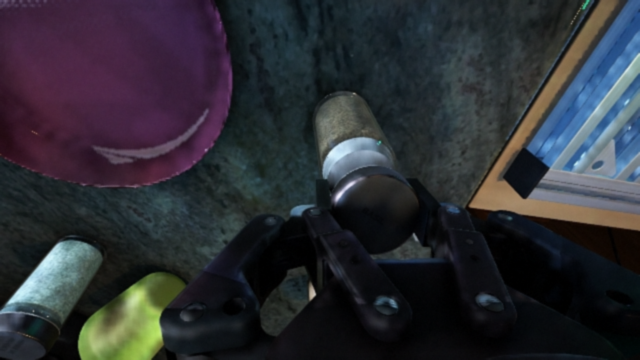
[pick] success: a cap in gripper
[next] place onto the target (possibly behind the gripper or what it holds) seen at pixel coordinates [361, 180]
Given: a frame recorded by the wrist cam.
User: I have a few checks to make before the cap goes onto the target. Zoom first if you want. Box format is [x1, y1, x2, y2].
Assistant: [250, 90, 430, 270]
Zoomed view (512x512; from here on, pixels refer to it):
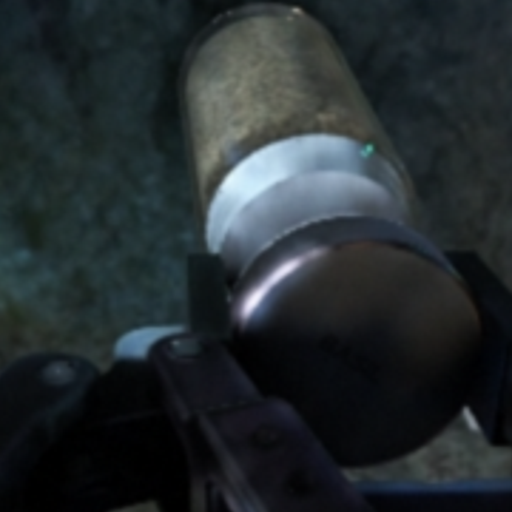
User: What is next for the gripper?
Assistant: Swing the cap's rear end 5 degrees left and 14 degrees away from the camera, pivoting on its leading end. Shift the cap 1 mm left and 9 mm toward the camera. Then guide it straight on.
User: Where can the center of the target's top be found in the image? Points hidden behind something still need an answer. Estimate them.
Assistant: (317, 257)
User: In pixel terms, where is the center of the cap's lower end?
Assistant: (342, 327)
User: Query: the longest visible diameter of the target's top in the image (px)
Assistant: 211 px
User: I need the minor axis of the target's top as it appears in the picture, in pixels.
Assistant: 167 px
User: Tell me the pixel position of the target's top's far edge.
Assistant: (341, 332)
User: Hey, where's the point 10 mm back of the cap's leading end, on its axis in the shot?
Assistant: (356, 352)
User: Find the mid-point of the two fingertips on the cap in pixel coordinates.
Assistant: (328, 294)
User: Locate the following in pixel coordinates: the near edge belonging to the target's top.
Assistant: (290, 170)
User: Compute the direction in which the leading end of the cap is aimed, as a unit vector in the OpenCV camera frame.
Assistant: [-0.07, -0.35, 0.93]
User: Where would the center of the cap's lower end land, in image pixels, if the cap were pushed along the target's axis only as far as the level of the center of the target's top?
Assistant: (330, 289)
